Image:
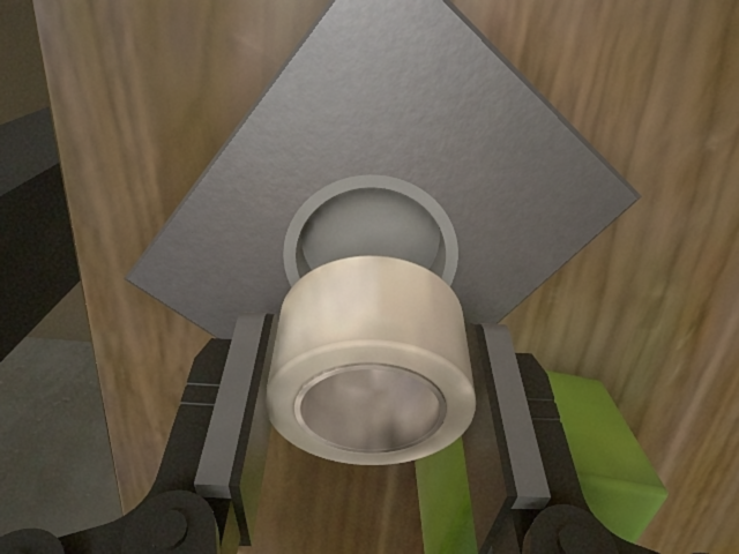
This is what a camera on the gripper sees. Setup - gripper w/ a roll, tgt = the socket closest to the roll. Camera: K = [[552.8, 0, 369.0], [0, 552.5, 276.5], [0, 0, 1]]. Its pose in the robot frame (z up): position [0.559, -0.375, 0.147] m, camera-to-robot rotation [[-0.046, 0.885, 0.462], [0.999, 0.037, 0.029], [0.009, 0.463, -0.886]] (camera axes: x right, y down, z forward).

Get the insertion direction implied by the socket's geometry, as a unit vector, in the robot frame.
[0.00, 0.00, -1.00]
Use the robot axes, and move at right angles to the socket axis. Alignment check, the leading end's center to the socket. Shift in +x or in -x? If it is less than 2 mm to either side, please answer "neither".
neither
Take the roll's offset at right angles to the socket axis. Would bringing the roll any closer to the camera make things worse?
Yes
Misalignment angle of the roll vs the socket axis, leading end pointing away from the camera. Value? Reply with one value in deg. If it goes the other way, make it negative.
-15
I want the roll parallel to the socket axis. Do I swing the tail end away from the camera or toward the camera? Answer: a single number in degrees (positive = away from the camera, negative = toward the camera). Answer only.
-15
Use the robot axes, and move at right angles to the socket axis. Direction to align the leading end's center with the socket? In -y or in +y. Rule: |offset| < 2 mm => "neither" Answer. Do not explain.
neither
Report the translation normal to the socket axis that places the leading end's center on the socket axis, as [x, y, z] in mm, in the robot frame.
[0.6, 0.2, 0.0]
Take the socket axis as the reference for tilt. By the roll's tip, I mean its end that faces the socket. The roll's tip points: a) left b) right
b
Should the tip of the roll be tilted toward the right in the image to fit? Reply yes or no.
no
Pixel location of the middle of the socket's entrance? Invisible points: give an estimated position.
[370, 259]
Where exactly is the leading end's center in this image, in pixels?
[371, 323]
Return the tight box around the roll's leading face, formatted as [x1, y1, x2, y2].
[280, 254, 462, 378]
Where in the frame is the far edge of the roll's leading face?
[373, 379]
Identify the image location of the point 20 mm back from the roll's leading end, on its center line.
[370, 399]
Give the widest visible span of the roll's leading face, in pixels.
182 px
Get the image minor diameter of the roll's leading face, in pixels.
124 px
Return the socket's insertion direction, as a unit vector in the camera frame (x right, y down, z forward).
[-0.01, -0.46, 0.89]
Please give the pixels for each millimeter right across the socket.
3.7
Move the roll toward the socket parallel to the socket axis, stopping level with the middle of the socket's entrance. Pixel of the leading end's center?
[370, 257]
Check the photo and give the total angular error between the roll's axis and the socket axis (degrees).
15°
